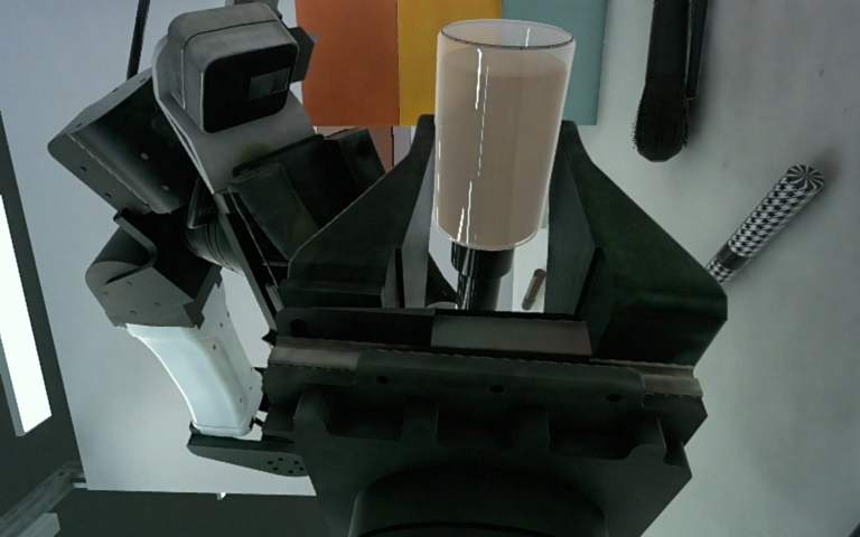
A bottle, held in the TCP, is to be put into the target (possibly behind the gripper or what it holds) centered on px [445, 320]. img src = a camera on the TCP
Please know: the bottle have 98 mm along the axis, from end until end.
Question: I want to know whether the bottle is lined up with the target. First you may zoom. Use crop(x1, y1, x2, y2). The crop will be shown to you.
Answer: crop(340, 170, 610, 440)
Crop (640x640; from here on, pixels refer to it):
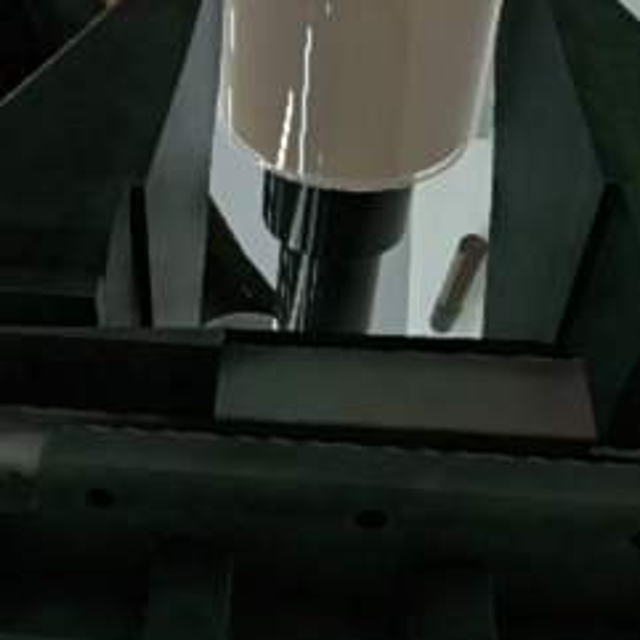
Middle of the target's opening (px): [249, 357]
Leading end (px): [323, 320]
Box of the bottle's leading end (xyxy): [274, 289, 372, 353]
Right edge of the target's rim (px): [310, 363]
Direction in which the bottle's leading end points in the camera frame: [-0.03, 0.80, 0.59]
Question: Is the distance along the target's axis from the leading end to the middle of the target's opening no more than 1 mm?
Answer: No
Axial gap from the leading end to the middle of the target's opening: 16.6 mm
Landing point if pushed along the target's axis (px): [314, 387]
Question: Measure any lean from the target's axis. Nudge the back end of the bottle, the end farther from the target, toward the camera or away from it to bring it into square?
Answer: Toward the camera
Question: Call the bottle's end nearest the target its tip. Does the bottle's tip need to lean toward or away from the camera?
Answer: It needs to lean away from the camera.
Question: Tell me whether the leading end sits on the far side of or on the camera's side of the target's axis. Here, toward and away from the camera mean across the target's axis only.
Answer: Camera's side
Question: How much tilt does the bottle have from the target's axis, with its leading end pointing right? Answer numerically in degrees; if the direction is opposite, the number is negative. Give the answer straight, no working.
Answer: 1
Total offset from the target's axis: 13.1 mm
